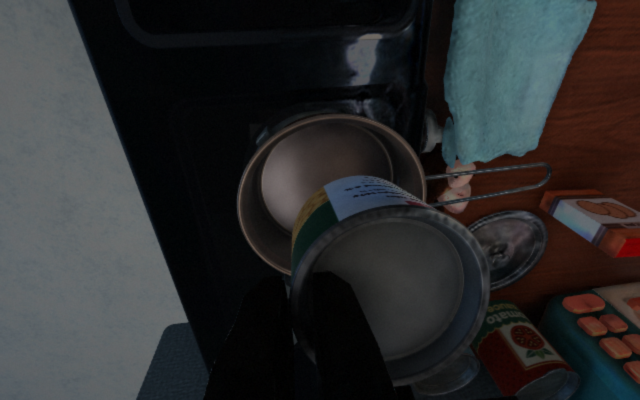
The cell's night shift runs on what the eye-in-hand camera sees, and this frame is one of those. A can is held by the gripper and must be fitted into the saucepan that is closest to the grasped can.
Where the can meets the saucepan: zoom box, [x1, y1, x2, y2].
[170, 20, 550, 400]
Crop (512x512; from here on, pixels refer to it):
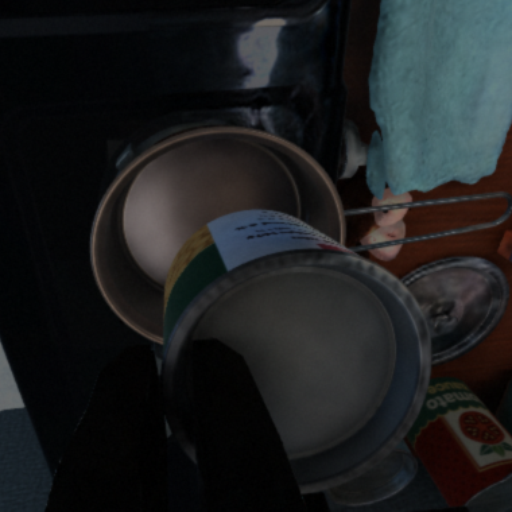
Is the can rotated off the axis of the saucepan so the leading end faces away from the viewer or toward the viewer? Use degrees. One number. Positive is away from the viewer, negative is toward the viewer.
14
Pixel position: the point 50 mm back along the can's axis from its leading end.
(294, 371)
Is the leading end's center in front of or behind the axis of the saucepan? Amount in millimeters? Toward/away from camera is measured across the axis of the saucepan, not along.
Behind, 14.2 mm
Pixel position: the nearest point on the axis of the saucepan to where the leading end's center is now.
(225, 271)
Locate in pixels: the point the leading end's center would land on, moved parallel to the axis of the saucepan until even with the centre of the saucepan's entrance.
(247, 278)
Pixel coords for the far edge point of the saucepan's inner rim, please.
(248, 339)
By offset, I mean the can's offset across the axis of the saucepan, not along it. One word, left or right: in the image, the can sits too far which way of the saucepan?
right
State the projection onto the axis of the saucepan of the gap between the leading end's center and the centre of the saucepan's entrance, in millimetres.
11.8 mm
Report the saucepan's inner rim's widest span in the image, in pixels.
240 px
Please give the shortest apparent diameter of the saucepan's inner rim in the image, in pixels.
206 px
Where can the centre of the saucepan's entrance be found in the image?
(220, 255)
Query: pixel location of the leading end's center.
(253, 296)
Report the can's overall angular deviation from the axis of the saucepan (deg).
14°
